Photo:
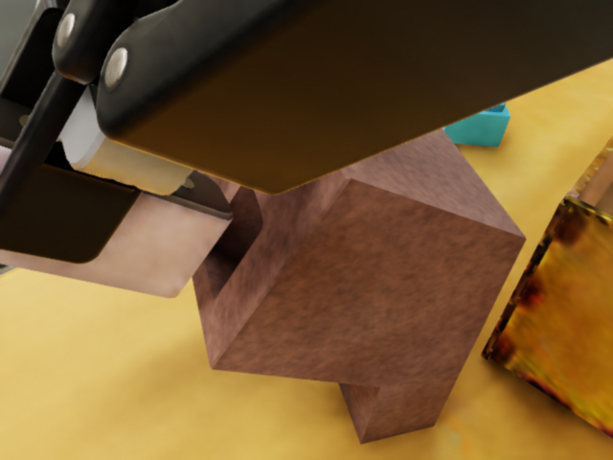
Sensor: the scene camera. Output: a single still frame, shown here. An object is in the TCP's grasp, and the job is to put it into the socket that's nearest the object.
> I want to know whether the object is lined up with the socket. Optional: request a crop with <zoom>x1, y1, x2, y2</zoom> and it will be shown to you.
<zoom>60, 90, 330, 360</zoom>
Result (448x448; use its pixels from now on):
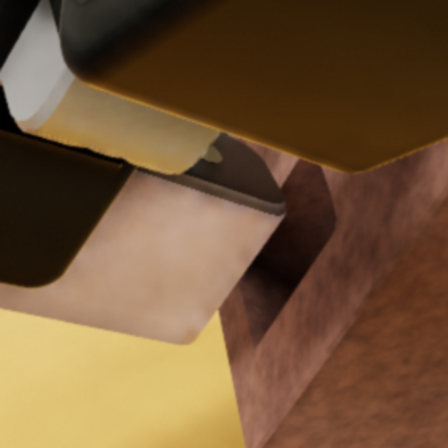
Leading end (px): (233, 246)
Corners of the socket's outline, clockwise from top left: (311, 137), (340, 222), (254, 350), (234, 262)
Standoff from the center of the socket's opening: 7 mm
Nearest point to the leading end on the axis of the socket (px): (240, 233)
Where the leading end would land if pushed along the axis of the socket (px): (275, 256)
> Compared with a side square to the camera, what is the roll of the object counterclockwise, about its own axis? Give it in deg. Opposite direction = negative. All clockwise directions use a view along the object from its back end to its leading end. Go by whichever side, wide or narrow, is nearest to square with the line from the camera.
-31
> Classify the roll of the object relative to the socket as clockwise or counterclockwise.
Counterclockwise
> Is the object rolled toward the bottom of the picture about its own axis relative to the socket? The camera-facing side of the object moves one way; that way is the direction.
No
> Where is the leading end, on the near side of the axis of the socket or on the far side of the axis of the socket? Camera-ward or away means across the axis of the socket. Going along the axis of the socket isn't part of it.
Far side
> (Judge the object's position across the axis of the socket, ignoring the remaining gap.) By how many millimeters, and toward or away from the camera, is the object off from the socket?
1 mm away from the camera.
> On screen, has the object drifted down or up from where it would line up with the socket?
Down
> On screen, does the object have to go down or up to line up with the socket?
Up
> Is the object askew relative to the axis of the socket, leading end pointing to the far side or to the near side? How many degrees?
Far side, 10 degrees
